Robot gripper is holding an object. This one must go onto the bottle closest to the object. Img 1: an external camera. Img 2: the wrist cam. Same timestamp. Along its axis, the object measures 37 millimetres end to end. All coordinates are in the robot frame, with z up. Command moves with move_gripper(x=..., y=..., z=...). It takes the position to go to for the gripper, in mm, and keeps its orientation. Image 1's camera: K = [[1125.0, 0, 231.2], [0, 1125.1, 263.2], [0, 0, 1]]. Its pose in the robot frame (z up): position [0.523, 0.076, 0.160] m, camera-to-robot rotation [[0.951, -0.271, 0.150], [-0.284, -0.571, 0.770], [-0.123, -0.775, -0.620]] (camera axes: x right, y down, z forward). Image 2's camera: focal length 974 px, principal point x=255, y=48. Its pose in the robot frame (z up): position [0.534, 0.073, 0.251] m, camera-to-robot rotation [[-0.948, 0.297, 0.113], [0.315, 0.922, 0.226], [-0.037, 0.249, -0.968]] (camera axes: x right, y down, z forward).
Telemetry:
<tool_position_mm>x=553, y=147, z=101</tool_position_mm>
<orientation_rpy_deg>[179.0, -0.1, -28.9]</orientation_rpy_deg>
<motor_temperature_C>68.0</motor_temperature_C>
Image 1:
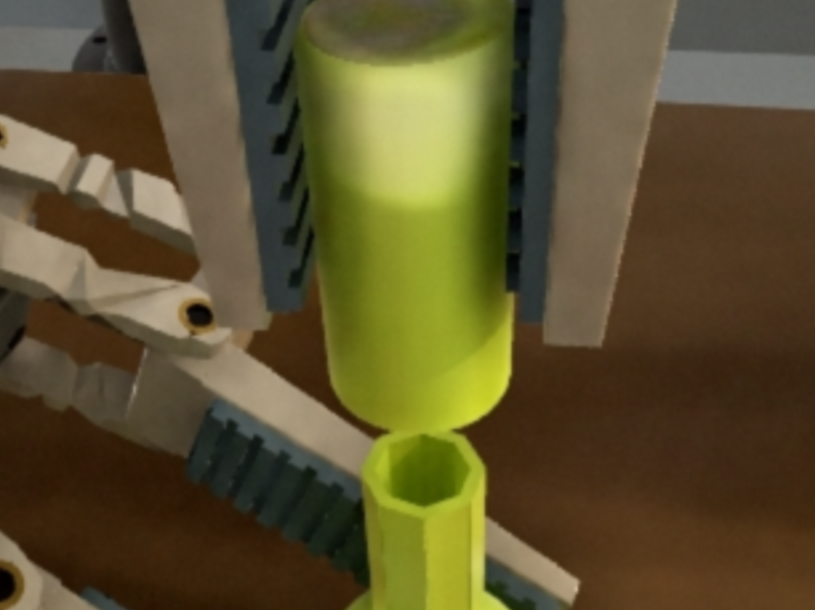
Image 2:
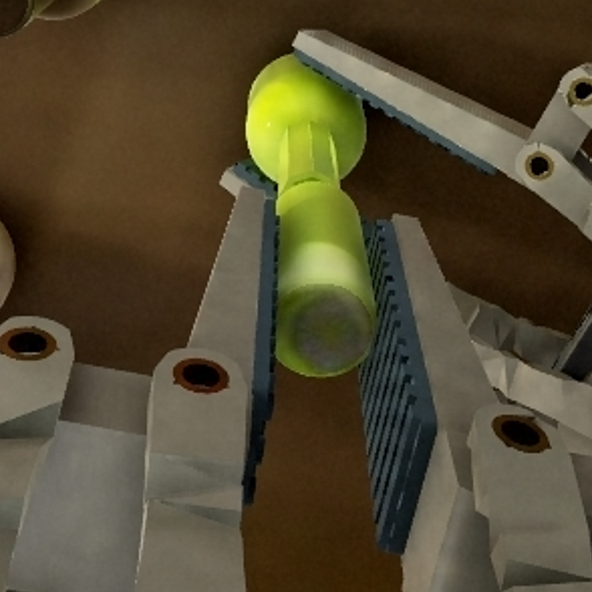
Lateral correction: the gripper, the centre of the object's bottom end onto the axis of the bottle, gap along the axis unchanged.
move_gripper(x=554, y=150, z=101)
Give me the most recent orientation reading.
[179.0, -0.1, -28.9]
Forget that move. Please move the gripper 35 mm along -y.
move_gripper(x=553, y=112, z=101)
